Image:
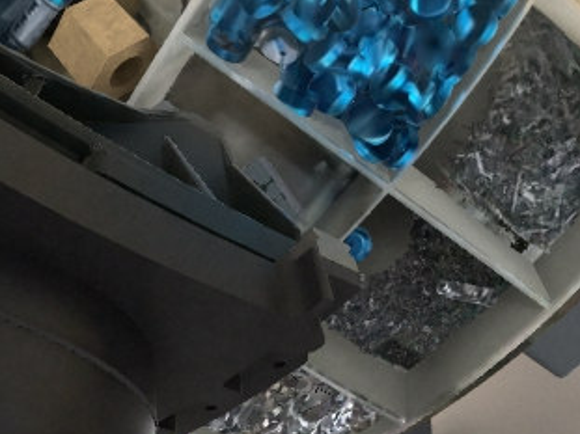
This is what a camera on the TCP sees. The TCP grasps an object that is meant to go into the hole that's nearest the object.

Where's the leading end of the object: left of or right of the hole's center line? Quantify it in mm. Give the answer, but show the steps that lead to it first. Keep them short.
Leading end at (155, 112), hole at (126, 71)
Gap along the axis ≈ 19.9 mm
Pushed straight in, it lands at (120, 73)
Its miss has a component of 5.3 px left
Scale that way ≈ 2.77 px/mm
Offset = 5.3 / 2.77 = 1.9 mm
Answer: Left, 1.9 mm
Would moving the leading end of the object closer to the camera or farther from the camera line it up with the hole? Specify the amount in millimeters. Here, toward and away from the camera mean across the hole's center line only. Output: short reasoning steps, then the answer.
Leading end at (155, 112), hole at (126, 71)
Gap along the axis ≈ 19.9 mm
Pushed straight in, it lands at (120, 73)
Its miss has a component of 2.5 px closer to the camera
Scale that way ≈ 1.26 px/mm
Offset = 2.5 / 1.26 = 2.0 mm
Answer: Farther, 2.0 mm
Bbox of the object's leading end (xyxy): [142, 100, 168, 123]
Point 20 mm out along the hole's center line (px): (160, 110)
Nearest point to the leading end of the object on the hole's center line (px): (160, 110)
